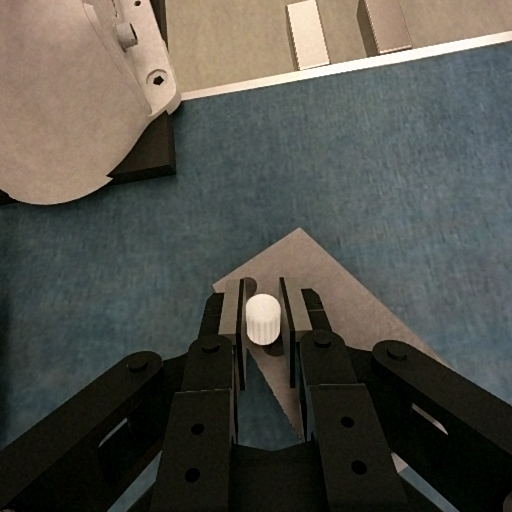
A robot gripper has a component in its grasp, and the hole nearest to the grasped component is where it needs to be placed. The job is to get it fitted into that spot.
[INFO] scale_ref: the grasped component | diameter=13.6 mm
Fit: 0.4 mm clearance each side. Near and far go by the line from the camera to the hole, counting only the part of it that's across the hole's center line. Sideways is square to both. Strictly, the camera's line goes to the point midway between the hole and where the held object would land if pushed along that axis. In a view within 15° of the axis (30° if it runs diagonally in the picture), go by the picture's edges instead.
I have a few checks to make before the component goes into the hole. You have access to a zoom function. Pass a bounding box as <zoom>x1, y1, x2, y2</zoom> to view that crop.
<zoom>210, 280, 320, 390</zoom>
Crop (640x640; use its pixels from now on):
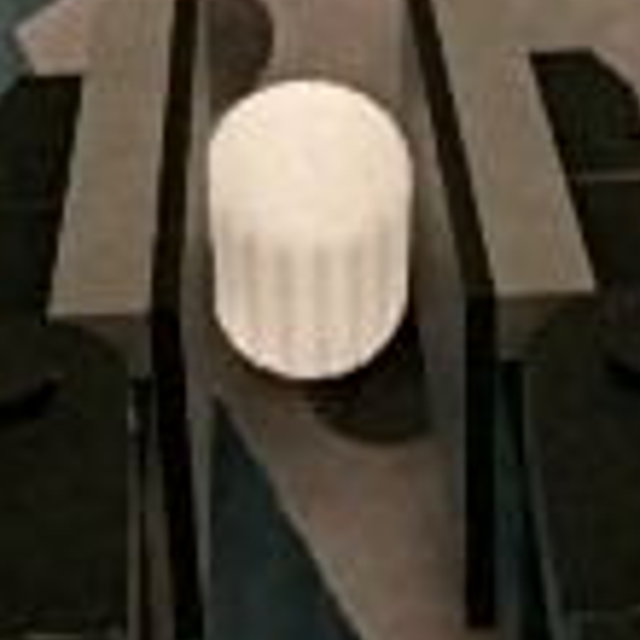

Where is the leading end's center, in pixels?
[309, 300]

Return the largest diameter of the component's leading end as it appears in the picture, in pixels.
189 px

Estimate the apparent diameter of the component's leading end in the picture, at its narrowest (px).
165 px

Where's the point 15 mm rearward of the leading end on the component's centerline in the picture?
[307, 183]

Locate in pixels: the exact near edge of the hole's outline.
[445, 425]

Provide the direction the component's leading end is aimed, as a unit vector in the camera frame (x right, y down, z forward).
[0.03, 0.67, 0.74]

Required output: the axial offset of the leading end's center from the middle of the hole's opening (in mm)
4.3 mm

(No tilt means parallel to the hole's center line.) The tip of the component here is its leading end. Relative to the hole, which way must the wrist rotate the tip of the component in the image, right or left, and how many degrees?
Right, 17 degrees

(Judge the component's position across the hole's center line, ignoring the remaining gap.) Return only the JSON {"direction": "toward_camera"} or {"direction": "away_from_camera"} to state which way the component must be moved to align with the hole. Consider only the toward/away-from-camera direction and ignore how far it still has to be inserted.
{"direction": "toward_camera"}

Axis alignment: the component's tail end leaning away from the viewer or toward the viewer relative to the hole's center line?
Toward

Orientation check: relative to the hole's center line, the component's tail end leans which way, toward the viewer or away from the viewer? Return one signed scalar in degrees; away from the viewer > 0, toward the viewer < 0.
-10
